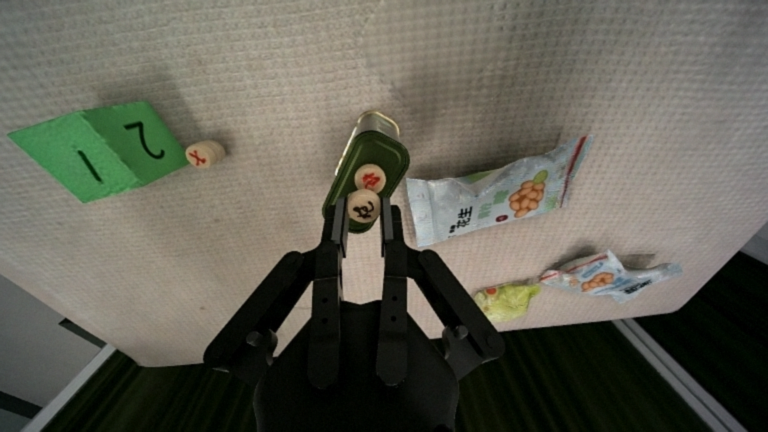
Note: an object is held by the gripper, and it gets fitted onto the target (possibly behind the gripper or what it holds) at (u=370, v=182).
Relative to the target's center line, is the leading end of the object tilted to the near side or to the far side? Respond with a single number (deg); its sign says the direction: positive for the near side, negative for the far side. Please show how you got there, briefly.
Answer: Leading end at [364, 202]
10 mm back along its center line: [364, 209]
If it were straight, that would be at [363, 209]
The difference has a component of 0.0 px to the far side
At about 1.2 px/mm, that's 0.0 / 1.2 = 0.0 mm
Its back end leans asin(0.0 / 10) = 0° that way
Answer: 0
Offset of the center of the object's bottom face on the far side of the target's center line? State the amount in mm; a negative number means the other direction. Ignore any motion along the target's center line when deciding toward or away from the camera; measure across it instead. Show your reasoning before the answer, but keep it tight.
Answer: Leading end at [364, 202], target at [370, 182]
Gap along the axis ≈ 17.7 mm
Pushed straight on, it lands at [365, 191]
Its miss has a component of 9.6 px to the far side
Scale that way ≈ 1.13 px/mm
Offset = 9.6 / 1.13 = 8.5 mm
Answer: 8.5
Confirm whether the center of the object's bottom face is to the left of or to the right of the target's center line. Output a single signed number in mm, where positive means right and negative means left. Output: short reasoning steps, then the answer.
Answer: Leading end at [364, 202], target at [370, 182]
Gap along the axis ≈ 17.7 mm
Pushed straight on, it lands at [365, 191]
Its miss has a component of 4.4 px left
Scale that way ≈ 1.26 px/mm
Offset = 4.4 / 1.26 = 3.5 mm
Answer: -3.5
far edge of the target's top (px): [369, 195]
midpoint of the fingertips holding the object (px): [363, 212]
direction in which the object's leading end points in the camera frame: [-0.04, -0.55, 0.83]
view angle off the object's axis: 30°
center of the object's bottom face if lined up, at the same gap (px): [369, 192]
